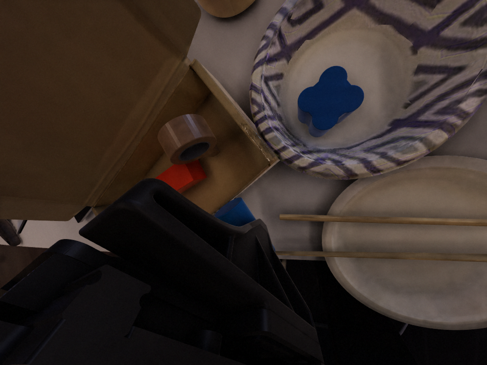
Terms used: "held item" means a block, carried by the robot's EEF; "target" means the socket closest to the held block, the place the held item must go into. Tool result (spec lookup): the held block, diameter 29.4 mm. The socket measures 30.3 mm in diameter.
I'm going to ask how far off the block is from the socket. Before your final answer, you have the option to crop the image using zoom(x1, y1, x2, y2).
zoom(130, 110, 270, 250)
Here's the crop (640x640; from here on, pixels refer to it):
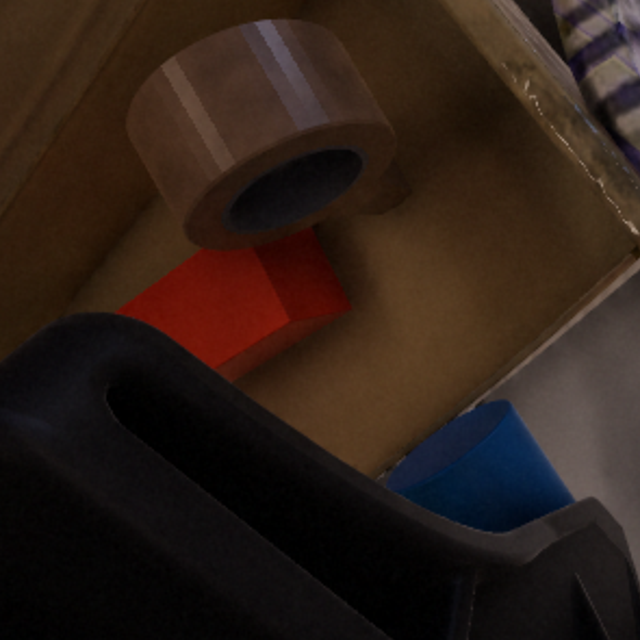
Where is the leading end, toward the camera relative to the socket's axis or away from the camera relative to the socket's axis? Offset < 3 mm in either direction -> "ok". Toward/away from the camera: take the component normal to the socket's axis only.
Toward
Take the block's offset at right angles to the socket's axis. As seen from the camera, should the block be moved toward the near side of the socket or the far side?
far
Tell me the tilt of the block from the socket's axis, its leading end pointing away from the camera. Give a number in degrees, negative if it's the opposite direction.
-11.3
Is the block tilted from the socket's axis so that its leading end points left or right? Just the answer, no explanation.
Left
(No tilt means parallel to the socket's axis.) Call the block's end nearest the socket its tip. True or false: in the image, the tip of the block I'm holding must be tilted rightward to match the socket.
True
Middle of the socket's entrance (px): (298, 191)
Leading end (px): (447, 442)
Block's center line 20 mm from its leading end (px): (502, 522)
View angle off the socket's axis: 68.6°
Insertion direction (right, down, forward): [-0.51, -0.86, 0.04]
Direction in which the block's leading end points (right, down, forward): [-0.54, -0.83, -0.16]
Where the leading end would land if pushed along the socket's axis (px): (292, 176)
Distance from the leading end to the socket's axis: 8.6 mm
